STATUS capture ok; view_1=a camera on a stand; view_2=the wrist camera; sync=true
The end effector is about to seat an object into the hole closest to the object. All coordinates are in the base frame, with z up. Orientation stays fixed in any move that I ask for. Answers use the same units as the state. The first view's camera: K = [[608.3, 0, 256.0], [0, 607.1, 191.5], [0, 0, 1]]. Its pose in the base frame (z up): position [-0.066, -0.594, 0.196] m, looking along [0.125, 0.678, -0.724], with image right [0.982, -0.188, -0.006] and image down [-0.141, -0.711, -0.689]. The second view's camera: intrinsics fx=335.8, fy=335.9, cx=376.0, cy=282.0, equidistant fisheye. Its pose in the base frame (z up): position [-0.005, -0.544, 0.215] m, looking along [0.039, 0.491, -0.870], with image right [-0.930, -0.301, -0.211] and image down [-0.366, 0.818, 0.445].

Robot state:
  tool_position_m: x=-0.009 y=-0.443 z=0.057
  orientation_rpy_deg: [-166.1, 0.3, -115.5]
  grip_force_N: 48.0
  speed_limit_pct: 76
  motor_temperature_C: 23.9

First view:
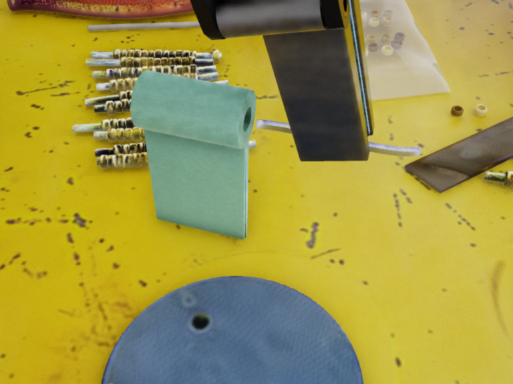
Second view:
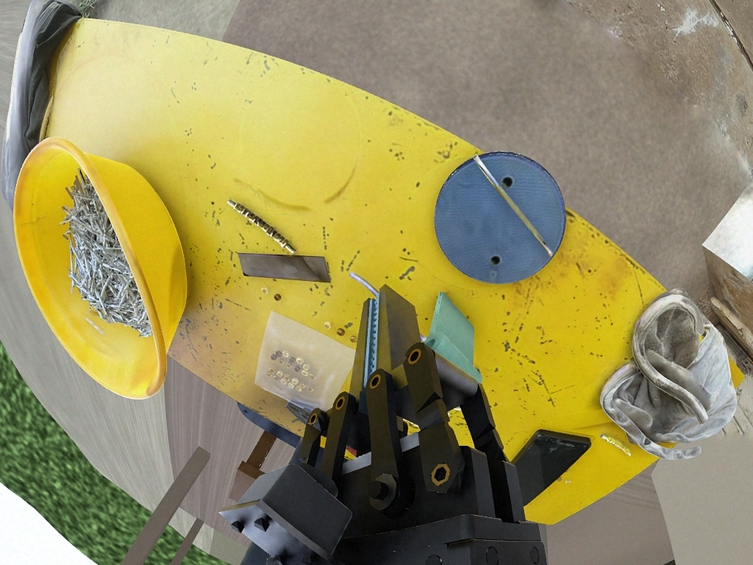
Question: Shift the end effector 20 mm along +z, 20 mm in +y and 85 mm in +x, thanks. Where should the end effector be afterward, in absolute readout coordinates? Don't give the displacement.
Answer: x=0.076 y=-0.423 z=0.077
